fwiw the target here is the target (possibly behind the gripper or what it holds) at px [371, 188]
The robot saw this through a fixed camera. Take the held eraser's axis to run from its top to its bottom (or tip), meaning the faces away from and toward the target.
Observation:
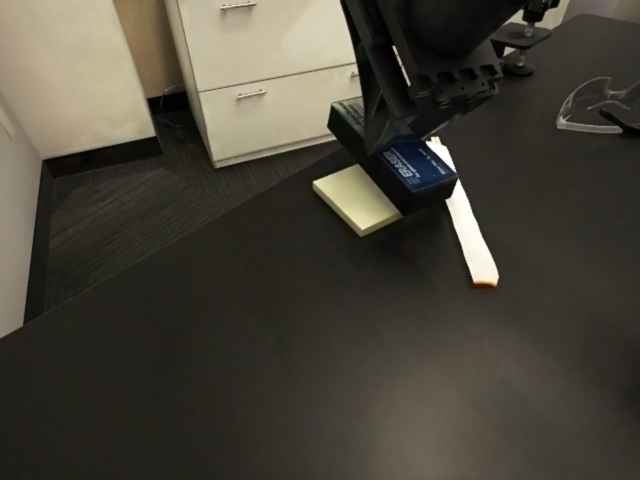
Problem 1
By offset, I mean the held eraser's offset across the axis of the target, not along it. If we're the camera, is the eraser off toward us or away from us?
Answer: away from us
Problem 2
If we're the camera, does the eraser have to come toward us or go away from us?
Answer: toward us
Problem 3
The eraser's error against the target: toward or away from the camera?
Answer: Away
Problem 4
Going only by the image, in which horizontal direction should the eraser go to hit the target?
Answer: Leftward
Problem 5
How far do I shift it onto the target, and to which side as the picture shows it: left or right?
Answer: 11.2 mm to the left
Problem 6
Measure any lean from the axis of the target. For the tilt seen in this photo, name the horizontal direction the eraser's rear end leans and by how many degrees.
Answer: Right, 10°
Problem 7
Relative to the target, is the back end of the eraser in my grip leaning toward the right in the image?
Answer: Yes
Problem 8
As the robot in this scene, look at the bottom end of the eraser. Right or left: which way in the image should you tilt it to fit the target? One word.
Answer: right
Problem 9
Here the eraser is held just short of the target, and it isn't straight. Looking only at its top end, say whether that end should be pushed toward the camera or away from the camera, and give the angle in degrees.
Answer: Away from the camera, 5°
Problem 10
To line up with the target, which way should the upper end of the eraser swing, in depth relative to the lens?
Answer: Away from the lens
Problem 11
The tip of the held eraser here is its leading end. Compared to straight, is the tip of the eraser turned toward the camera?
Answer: No
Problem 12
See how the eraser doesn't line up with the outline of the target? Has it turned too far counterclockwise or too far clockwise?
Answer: clockwise
